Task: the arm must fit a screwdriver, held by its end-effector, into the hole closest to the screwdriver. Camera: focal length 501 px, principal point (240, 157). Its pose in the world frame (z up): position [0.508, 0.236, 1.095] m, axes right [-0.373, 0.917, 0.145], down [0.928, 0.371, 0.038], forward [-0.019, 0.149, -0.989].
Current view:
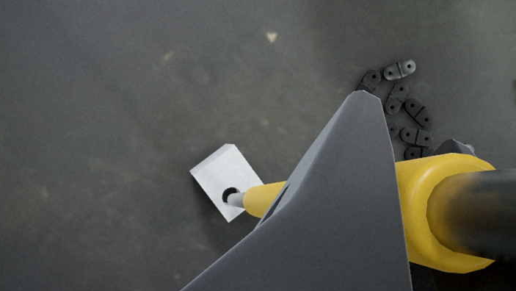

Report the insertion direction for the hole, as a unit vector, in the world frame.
[0.00, 0.00, -1.00]

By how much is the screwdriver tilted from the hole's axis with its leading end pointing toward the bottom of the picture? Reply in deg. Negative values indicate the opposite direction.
6.7

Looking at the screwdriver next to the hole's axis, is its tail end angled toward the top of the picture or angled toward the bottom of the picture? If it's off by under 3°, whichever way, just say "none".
Up

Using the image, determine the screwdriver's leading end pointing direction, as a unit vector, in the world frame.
[0.09, 0.09, -0.99]

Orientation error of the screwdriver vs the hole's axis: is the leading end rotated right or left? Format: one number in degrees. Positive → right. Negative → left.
2.6

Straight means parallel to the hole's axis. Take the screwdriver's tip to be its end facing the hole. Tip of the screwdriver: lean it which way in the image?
Left
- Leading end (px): (233, 199)
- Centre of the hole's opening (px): (231, 197)
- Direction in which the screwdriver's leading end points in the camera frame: [-0.10, 0.08, 0.99]
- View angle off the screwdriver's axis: 4.9°

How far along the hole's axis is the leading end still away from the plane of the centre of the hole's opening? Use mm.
Hard to tell when looking along the axis: probably 0 to 22 mm. A side view would help.
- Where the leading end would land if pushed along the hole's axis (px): (231, 197)
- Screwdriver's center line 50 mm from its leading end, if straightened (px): (249, 214)
